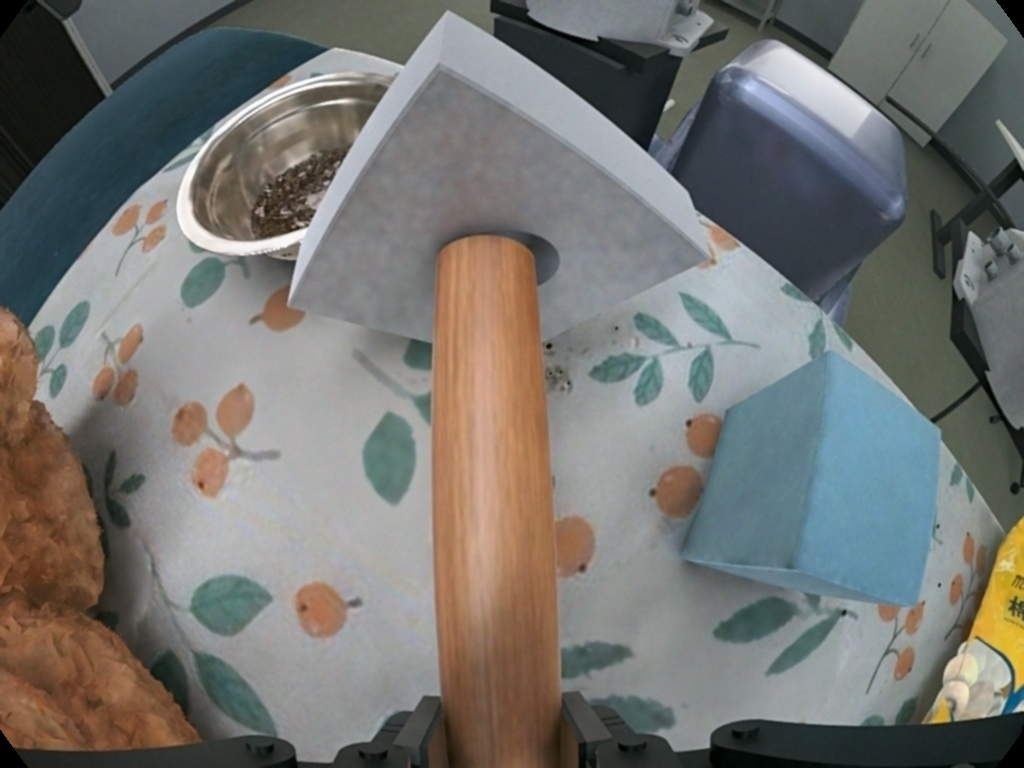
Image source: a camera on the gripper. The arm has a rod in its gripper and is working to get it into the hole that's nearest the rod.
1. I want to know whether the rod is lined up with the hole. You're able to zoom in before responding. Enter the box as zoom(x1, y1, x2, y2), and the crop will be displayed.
zoom(240, 80, 710, 550)
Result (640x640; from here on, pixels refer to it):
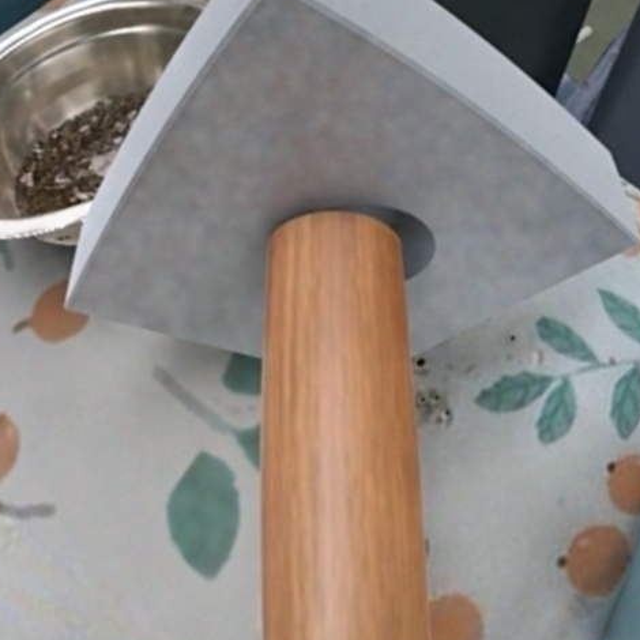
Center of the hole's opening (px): (358, 252)
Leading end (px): (334, 247)
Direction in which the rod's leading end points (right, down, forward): [-0.04, -0.97, 0.26]
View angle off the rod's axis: 58 degrees
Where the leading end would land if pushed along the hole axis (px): (334, 243)
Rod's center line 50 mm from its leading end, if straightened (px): (343, 511)
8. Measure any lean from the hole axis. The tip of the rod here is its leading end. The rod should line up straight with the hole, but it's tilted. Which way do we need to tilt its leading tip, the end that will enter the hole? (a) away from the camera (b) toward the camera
a
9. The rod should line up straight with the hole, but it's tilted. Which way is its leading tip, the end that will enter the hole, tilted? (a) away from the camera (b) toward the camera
b
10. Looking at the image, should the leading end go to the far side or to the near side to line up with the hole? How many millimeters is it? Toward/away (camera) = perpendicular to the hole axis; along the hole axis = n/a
Far side, 3.3 mm
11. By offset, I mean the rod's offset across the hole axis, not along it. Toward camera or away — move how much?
3.3 mm away from the camera.
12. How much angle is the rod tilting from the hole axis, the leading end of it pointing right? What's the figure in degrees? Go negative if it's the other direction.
1
